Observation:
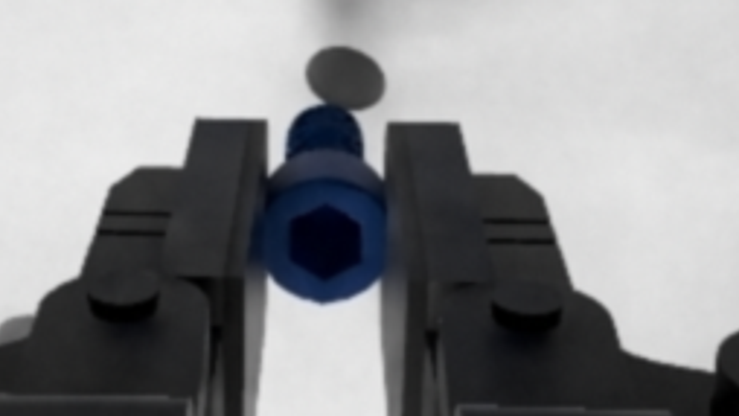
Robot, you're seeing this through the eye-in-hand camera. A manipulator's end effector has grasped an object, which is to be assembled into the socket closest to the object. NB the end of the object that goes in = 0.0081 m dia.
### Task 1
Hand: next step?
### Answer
Swing the object's tail end 7° to the left and 25° away from the viewer, pivoting on its leading end. Then slide it straight in.

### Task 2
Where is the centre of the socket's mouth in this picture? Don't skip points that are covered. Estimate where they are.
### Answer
(345, 79)

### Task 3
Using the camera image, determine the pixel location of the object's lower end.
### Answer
(324, 138)

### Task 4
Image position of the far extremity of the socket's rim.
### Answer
(335, 107)

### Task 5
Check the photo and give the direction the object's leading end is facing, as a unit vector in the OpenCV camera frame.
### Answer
[0.03, -0.34, 0.94]

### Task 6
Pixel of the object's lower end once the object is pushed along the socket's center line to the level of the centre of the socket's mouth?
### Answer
(345, 81)

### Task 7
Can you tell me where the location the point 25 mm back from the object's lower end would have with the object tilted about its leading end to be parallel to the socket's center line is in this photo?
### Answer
(263, 305)
